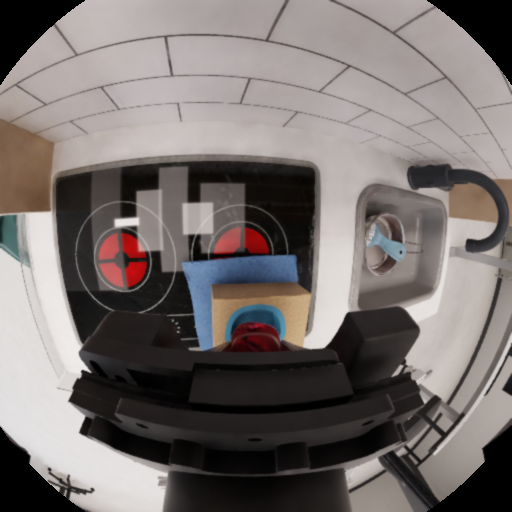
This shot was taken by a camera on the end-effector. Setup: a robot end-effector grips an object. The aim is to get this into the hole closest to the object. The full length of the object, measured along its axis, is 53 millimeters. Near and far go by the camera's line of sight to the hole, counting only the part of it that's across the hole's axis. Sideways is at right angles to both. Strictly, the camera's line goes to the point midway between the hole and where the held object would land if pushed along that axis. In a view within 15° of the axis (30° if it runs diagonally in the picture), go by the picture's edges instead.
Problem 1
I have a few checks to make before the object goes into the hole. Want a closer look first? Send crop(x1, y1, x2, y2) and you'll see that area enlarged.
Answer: crop(190, 270, 310, 390)
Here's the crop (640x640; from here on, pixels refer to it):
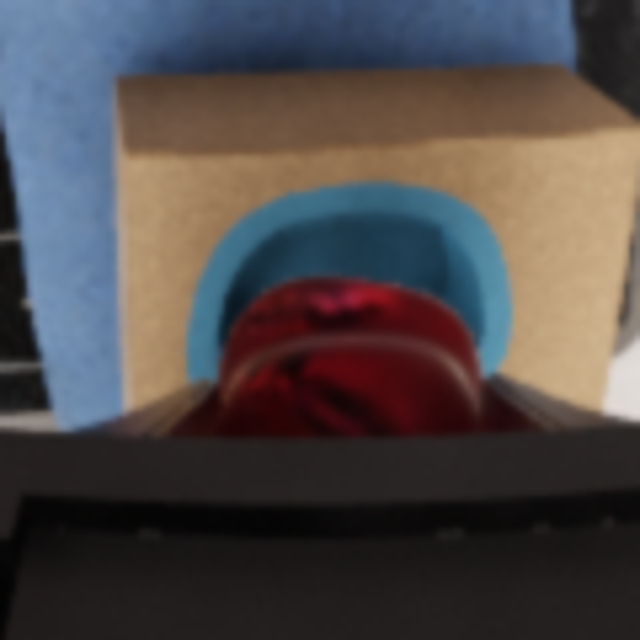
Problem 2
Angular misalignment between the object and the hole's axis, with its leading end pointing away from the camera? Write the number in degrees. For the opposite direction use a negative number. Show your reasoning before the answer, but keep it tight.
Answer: Leading end at (346, 369)
10 mm back along its center line: (346, 411)
If it were straight, that would be at (362, 405)
The difference has a component of 0.7 px away from the camera
At about 5.27 px/mm, that's 0.7 / 5.27 = 0.1 mm
Its rear end leans asin(0.1 / 10) = 1° that way, so its leading end points towards the camera
Final answer: -1
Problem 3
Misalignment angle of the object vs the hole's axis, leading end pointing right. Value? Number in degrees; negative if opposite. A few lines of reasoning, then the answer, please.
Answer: Leading end at (346, 369)
10 mm back along its center line: (346, 411)
If it were straight, that would be at (362, 405)
The difference has a component of 17.1 px left
At about 6.82 px/mm, that's 17.1 / 6.82 = 2.5 mm
Its rear end leans asin(2.5 / 10) = 14° that way, so its leading end points right
Final answer: 14
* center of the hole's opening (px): (352, 332)
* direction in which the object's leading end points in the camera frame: [-0.01, -0.29, 0.96]
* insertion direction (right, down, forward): [-0.24, -0.19, 0.95]
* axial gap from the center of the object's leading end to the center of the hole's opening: 5.6 mm
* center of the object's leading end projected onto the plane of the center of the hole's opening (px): (337, 350)
